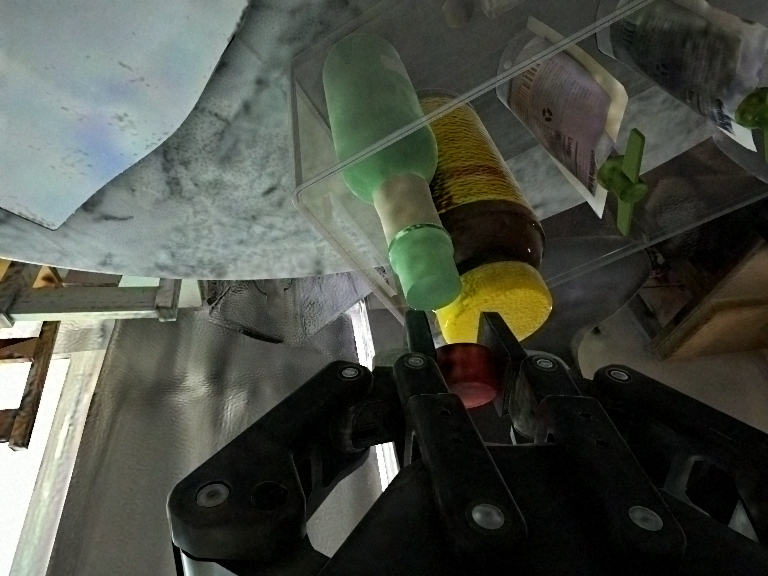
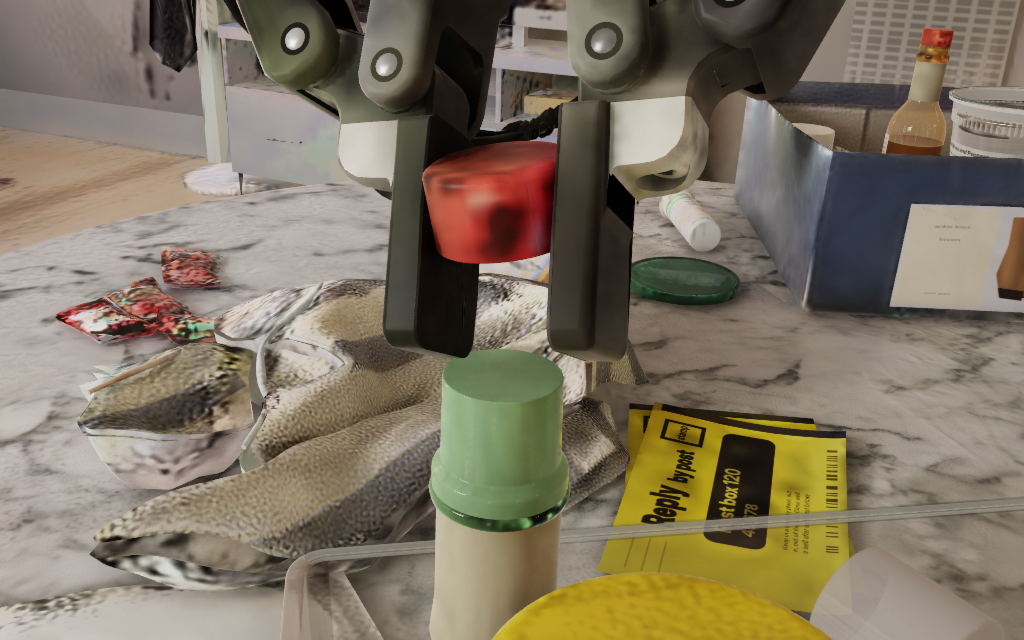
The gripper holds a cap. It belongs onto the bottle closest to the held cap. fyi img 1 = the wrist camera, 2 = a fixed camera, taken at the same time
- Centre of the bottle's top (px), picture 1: (434, 293)
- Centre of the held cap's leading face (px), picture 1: (457, 359)
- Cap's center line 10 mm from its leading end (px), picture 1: (461, 386)
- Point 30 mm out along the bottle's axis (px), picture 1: (457, 362)
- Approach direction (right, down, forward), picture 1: [-0.18, -0.75, 0.63]
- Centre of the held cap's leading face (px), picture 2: (509, 237)
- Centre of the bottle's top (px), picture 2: (503, 373)
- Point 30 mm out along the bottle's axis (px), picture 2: (508, 211)
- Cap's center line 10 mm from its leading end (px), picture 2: (501, 178)
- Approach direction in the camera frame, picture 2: [-0.03, 0.92, 0.40]
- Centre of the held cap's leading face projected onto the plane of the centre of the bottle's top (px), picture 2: (504, 384)
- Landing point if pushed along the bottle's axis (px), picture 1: (437, 299)

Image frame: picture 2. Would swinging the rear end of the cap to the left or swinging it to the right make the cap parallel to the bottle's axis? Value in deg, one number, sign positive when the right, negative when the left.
9

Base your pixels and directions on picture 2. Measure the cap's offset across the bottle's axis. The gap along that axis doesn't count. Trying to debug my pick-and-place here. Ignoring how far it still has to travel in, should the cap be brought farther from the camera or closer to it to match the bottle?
Farther

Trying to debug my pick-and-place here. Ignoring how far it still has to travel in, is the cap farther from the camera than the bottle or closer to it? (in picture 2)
Closer

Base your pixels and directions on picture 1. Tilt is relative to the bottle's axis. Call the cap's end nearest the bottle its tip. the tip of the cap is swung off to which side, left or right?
right

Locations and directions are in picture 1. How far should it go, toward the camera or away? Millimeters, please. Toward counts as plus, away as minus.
+4.0 mm
